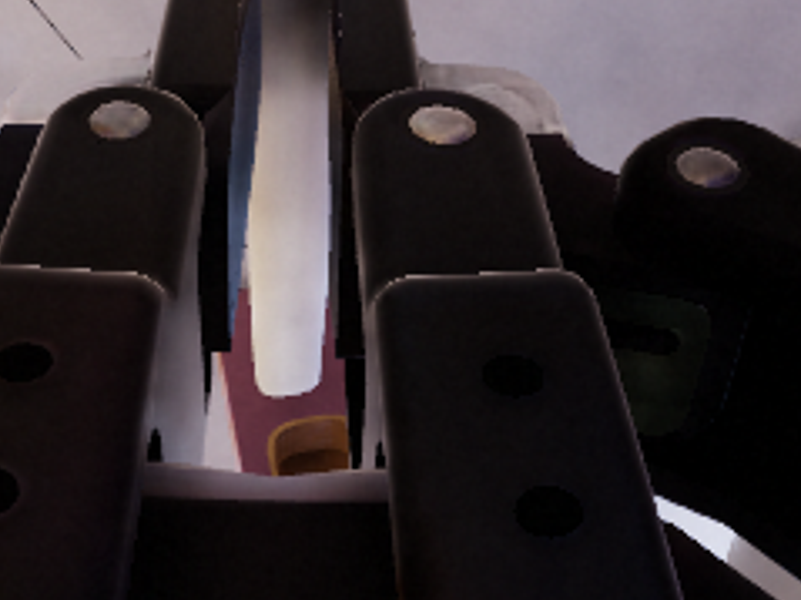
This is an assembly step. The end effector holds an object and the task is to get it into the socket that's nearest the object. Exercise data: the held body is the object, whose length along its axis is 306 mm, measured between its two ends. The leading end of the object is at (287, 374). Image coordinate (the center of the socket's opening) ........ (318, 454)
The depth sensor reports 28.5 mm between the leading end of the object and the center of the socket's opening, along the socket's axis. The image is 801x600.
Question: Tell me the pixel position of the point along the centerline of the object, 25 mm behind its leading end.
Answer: (286, 318)
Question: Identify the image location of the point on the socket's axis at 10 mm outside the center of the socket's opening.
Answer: (318, 432)
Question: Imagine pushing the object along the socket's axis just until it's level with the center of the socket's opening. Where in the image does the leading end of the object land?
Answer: (288, 441)
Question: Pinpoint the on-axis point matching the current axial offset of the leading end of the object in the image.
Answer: (319, 388)
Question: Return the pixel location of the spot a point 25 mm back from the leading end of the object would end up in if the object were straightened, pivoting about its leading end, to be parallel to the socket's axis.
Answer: (285, 302)
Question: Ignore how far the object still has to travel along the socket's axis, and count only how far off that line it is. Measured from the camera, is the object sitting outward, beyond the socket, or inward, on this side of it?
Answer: Outward
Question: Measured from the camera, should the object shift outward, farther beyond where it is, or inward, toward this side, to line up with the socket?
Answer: Inward
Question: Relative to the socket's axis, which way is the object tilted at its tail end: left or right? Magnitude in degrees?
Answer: 1 deg right
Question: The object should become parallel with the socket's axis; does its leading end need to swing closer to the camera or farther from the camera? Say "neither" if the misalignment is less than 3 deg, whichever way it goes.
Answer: Closer
